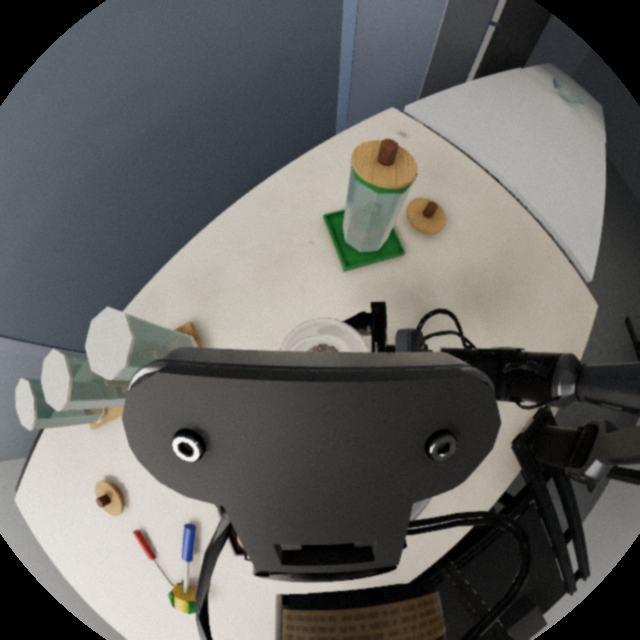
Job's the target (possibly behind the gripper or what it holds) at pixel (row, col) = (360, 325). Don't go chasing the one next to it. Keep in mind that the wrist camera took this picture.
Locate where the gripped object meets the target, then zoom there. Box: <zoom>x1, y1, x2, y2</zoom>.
<zoom>270, 300, 390, 420</zoom>
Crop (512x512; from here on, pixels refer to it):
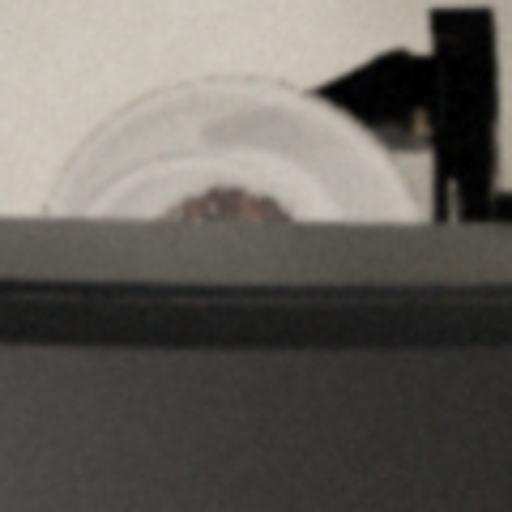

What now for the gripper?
Tilt the gripped object's top 4 degrees left and 9 degrees up in the image, pivoting on its leading end. Shift the gripped object 8 mm right and 5 mm up in the image. Then guide it straight on.

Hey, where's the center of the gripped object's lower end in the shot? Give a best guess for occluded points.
(192, 284)

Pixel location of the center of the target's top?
(238, 259)

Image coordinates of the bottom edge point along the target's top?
(238, 373)

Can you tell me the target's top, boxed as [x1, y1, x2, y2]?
[125, 147, 351, 371]

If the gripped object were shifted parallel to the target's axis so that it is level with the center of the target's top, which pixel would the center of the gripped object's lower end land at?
(192, 285)

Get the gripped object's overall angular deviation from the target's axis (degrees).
9 degrees
